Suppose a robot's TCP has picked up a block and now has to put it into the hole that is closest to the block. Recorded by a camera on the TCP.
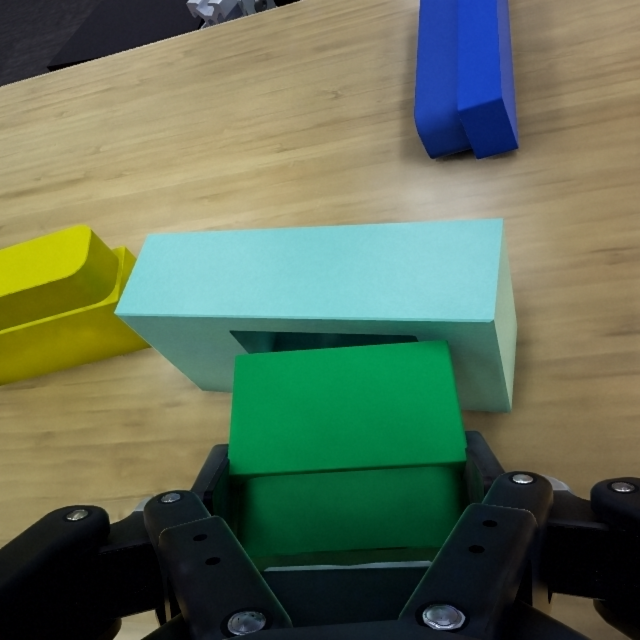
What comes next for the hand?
Swing the block's tail end 13° left and 10° away from the camera, pivoting on its leading end. Roll it 13° counterclockwise, as seen from its tail end. Shift the block 5.0 mm left and 12.0 mm away from the camera. Then guide it straight in.
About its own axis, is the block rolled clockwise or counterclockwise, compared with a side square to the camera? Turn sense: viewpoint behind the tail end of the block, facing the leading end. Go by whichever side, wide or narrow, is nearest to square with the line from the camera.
counterclockwise
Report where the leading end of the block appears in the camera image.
(343, 375)
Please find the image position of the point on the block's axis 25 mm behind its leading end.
(347, 448)
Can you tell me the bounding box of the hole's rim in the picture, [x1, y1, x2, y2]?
[227, 330, 434, 383]
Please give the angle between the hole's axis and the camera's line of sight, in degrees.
65
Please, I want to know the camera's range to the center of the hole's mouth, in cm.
21.0 cm
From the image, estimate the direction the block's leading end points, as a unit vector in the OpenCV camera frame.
[-0.02, -0.79, 0.61]
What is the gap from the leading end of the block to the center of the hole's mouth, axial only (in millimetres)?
10.9
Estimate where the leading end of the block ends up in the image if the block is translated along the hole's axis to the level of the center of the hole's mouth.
(349, 344)
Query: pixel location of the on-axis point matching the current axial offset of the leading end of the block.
(325, 385)
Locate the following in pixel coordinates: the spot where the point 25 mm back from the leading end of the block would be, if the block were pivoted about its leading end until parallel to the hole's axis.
(327, 451)
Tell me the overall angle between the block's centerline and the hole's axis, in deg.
16
